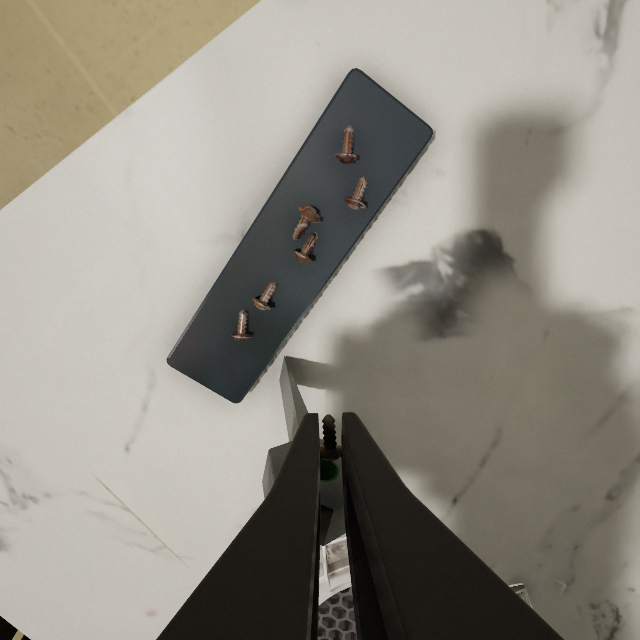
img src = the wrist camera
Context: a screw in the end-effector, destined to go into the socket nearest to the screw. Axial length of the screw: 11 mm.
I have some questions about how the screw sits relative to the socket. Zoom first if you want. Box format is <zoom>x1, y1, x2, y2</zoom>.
<zoom>210, 320, 430, 540</zoom>
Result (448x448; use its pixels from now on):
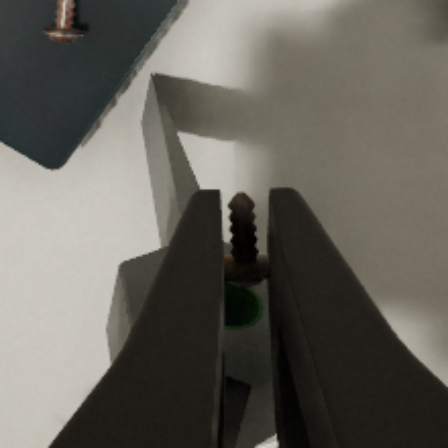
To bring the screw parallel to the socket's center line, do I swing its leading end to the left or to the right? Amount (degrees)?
16.5 degrees left
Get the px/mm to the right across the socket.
7.7
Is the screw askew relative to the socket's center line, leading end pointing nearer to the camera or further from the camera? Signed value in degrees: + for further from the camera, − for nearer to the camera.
-7.1
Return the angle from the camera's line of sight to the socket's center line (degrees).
53.1
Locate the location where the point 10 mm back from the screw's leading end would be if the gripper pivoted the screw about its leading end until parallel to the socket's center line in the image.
(264, 208)
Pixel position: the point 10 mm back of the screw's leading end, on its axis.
(240, 200)
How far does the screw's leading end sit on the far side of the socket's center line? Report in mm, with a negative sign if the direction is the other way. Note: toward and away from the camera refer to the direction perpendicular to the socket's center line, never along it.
-9.2
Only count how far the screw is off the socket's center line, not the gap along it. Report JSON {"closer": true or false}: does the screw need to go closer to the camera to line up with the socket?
{"closer": false}
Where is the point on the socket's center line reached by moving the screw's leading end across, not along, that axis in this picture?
(241, 233)
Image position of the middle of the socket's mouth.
(224, 301)
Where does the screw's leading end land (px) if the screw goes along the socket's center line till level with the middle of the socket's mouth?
(227, 352)
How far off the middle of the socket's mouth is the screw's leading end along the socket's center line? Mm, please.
10.5 mm
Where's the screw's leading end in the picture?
(245, 280)
